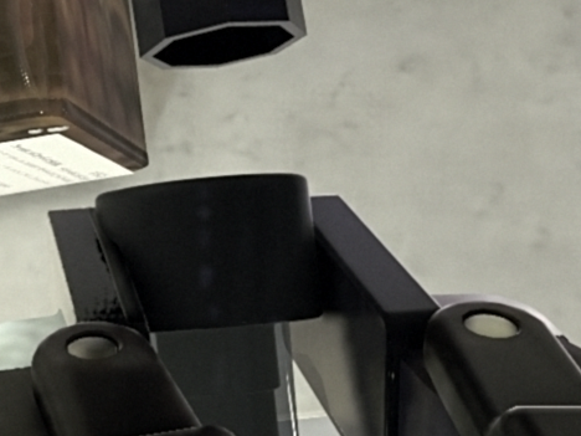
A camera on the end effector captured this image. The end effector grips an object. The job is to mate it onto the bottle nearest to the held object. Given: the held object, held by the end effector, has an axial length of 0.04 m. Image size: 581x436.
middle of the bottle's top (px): (222, 46)
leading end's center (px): (199, 185)
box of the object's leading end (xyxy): [94, 171, 307, 198]
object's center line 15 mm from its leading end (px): (212, 308)
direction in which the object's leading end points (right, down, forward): [-0.08, -0.99, 0.13]
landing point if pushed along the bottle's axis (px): (179, 53)

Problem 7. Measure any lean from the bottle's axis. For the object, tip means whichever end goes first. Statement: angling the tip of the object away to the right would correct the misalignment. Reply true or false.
false

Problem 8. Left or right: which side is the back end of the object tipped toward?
Left

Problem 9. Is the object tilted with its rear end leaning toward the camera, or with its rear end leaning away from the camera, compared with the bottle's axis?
away

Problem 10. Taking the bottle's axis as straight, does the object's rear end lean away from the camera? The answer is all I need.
yes
